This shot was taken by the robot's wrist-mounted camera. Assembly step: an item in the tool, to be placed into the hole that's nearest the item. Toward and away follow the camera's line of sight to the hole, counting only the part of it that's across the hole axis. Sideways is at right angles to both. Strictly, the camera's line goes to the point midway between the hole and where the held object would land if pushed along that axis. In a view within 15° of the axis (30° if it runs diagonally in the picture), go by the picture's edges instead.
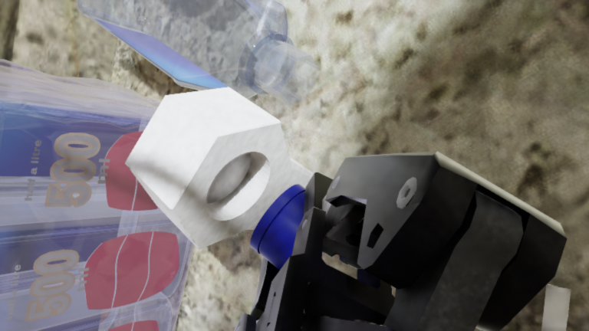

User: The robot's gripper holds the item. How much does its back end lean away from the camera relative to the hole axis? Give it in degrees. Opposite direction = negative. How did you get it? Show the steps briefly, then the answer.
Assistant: Leading end at (276, 216)
10 mm back along its center line: (296, 231)
If it were straight, that would be at (294, 230)
The difference has a component of 2.8 px further from the camera
At about 1.14 px/mm, that's 2.8 / 1.14 = 2.5 mm
Its back end leans asin(2.5 / 10) = 14° that way, so its leading end points nearer to the camera
Answer: 14

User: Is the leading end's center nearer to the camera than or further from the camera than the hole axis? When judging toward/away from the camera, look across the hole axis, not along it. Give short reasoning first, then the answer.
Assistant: Leading end at (276, 216), hole at (239, 187)
Gap along the axis ≈ 19.6 mm
Pushed straight in, it lands at (246, 190)
Its miss has a component of 7.0 px further from the camera
Scale that way ≈ 1.38 px/mm
Offset = 7.0 / 1.38 = 5.1 mm
Answer: further

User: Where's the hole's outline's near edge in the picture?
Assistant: (220, 170)

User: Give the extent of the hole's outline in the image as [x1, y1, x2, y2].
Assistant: [205, 151, 270, 220]

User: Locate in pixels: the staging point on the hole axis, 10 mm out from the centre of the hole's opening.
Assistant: (255, 200)

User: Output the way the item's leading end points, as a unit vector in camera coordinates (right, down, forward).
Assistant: [-0.77, -0.56, 0.30]

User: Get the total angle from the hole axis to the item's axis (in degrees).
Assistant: 14°
